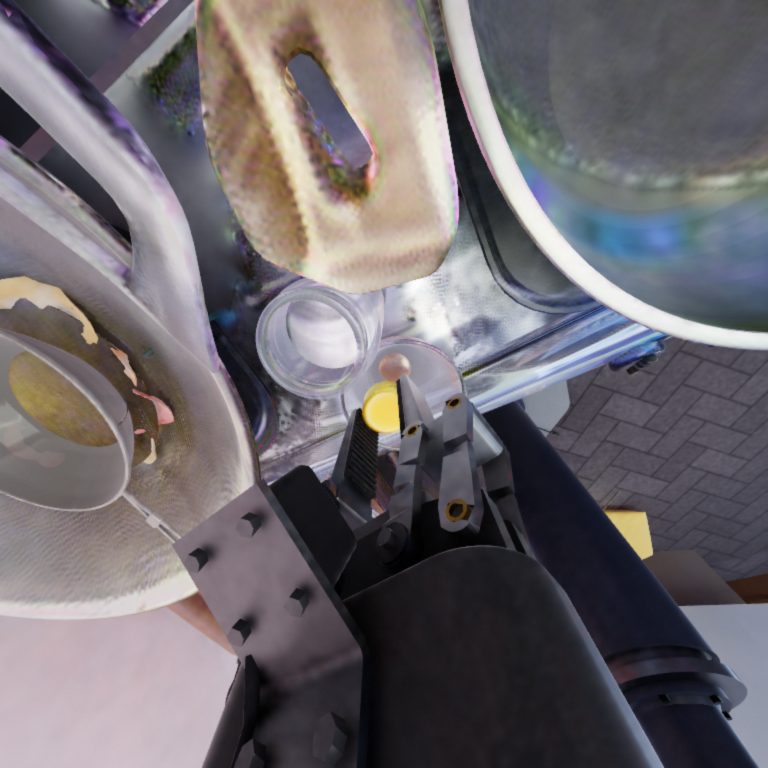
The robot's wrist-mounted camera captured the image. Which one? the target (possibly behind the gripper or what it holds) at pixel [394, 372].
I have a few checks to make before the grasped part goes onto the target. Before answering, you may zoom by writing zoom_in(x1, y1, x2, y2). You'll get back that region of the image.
zoom_in(340, 340, 440, 440)
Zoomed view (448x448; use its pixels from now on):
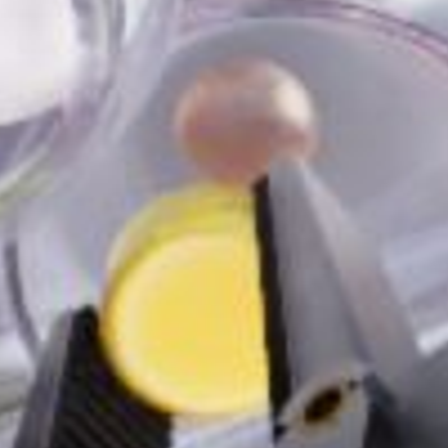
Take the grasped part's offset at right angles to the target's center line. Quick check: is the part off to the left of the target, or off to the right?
It's off to the left.
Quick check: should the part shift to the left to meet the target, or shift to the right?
It should shift to the right.
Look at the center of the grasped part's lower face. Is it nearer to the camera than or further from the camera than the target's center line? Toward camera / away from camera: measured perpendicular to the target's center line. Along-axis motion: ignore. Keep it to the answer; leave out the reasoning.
Further
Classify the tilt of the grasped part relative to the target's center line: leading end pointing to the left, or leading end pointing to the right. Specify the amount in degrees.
Left, 4°
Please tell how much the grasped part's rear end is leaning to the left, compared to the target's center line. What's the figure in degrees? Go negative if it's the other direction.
-4
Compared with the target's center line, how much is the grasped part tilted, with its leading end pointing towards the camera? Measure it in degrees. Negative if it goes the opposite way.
-1
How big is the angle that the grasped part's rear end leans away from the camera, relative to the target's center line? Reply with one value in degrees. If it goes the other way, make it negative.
-1
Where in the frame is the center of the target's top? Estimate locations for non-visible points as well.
[244, 144]
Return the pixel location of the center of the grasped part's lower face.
[208, 279]
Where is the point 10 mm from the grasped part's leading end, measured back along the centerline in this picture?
[210, 313]
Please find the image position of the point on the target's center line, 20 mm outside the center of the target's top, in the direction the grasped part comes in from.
[242, 195]
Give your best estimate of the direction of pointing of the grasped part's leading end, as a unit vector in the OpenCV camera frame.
[-0.03, -0.42, 0.91]
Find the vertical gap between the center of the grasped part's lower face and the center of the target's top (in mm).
31 mm
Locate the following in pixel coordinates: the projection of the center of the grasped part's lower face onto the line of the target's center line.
[241, 227]
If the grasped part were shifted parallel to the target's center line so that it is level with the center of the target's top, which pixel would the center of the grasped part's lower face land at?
[215, 190]
